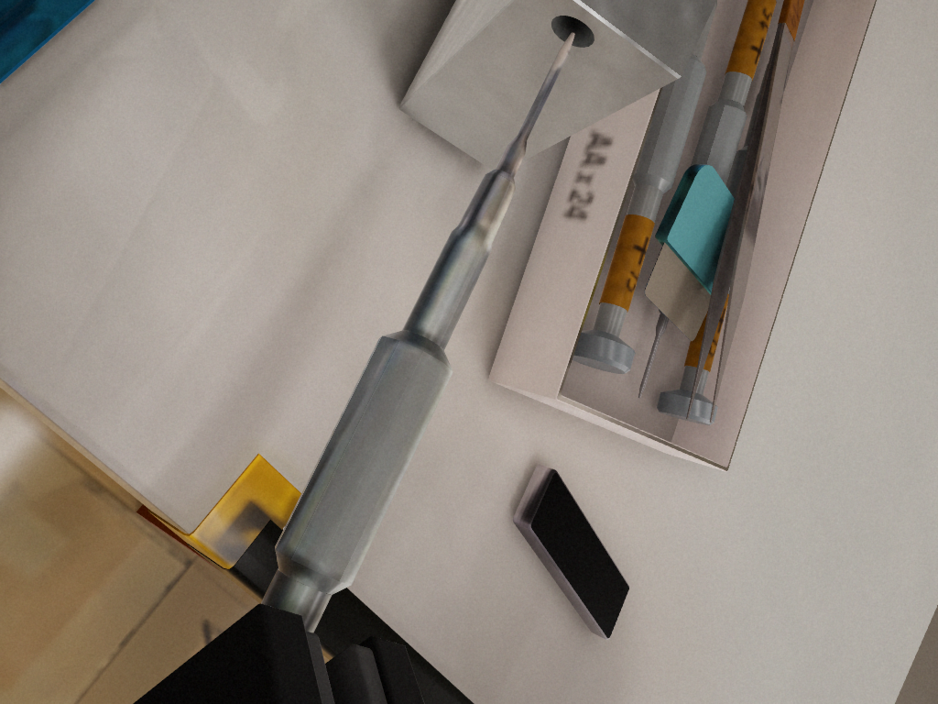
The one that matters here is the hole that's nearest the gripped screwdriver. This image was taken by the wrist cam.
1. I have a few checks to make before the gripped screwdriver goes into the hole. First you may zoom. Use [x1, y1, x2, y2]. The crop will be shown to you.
[450, 0, 670, 220]
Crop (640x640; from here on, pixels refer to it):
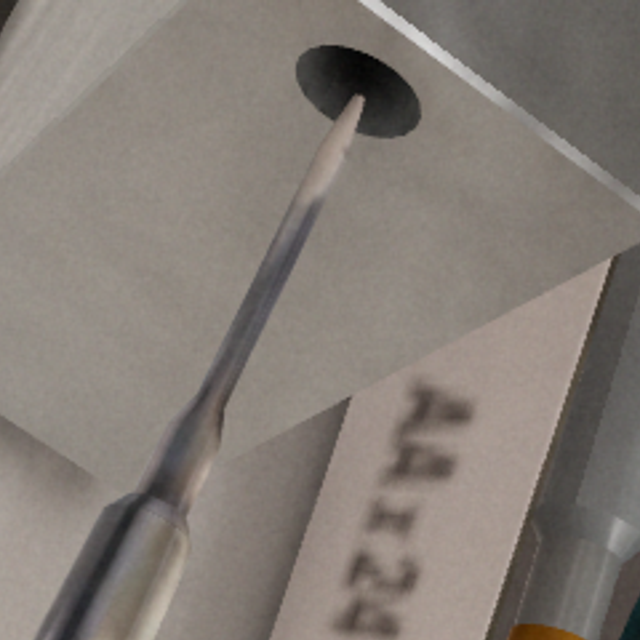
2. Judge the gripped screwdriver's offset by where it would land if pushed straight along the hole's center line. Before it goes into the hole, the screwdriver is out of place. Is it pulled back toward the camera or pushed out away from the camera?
Pulled back
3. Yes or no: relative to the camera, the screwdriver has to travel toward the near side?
No
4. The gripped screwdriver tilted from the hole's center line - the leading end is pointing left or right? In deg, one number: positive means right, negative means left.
0
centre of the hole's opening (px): [357, 92]
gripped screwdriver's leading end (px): [359, 98]
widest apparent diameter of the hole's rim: 137 px
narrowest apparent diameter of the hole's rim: 76 px
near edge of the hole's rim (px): [375, 57]
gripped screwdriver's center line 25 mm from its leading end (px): [159, 506]
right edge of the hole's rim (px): [418, 124]
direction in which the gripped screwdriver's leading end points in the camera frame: [0.42, -0.89, 0.20]
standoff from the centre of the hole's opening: 1.4 mm
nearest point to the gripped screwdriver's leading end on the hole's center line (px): [347, 113]
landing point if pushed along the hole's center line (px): [370, 76]
